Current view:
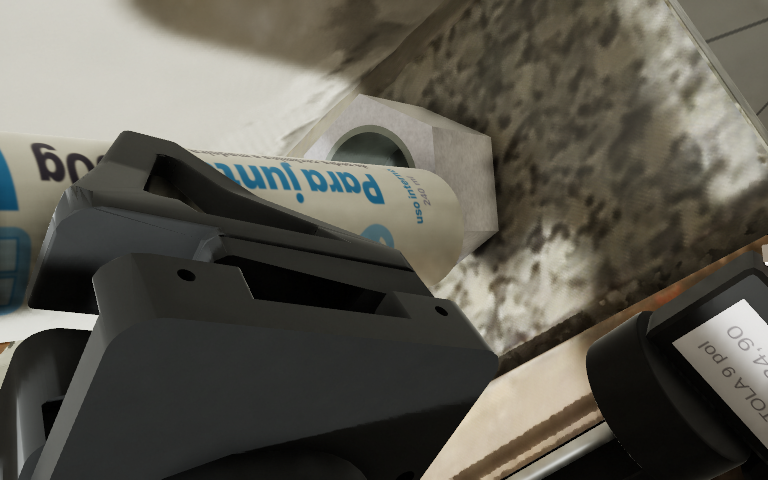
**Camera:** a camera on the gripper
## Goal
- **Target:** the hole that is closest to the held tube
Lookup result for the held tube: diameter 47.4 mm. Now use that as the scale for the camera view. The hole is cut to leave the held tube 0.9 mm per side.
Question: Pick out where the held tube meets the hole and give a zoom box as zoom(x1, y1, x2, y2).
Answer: zoom(240, 80, 620, 460)
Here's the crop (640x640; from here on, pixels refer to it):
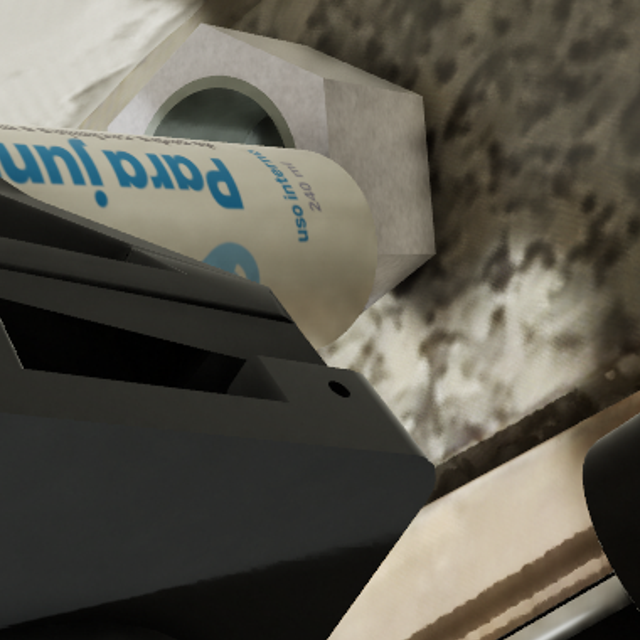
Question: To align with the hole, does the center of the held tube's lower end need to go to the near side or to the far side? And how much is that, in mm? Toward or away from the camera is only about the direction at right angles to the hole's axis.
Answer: 30.6 mm to the far side
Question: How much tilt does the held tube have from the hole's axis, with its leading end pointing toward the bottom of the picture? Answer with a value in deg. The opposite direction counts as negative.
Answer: 0
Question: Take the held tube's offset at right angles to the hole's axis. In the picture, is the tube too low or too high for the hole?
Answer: It's too low in the picture.
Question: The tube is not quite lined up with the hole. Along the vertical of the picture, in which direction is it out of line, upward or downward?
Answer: Downward
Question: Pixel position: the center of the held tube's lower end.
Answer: [291, 251]
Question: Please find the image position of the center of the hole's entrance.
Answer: [211, 185]
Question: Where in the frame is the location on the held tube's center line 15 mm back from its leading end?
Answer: [251, 252]
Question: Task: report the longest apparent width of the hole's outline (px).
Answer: 195
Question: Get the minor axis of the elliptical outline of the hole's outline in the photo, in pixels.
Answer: 148
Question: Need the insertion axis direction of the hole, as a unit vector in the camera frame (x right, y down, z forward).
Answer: [0.63, -0.01, 0.78]
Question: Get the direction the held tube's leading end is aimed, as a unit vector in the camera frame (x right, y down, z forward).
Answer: [0.63, -0.02, 0.78]
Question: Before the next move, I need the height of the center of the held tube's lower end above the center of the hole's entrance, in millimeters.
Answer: 6.6
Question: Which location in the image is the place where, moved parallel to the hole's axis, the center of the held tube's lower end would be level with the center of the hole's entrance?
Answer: [308, 251]
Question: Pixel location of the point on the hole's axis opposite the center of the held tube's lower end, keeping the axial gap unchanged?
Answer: [194, 184]
